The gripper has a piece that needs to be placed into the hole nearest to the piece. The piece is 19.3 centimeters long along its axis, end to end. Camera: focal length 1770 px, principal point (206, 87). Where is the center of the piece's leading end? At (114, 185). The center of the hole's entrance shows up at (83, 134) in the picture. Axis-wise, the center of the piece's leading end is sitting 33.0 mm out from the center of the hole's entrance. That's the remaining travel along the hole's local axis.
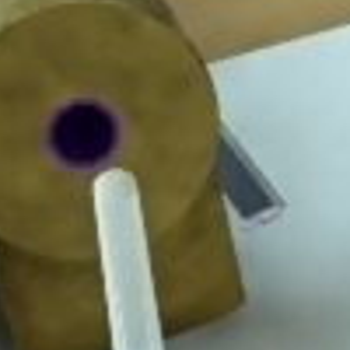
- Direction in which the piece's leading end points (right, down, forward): [-0.13, -0.59, 0.79]
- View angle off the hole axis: 21°
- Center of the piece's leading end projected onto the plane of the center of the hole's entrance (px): (86, 108)
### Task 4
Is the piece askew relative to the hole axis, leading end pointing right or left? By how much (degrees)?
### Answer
7° right
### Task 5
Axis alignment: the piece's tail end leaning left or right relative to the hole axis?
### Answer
Left
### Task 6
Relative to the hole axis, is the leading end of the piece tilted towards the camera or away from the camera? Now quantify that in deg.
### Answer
17° towards
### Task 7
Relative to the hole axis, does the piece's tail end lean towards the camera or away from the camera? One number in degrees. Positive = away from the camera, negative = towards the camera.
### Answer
17
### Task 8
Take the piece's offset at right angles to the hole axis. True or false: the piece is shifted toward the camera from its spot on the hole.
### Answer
True
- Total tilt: 18°
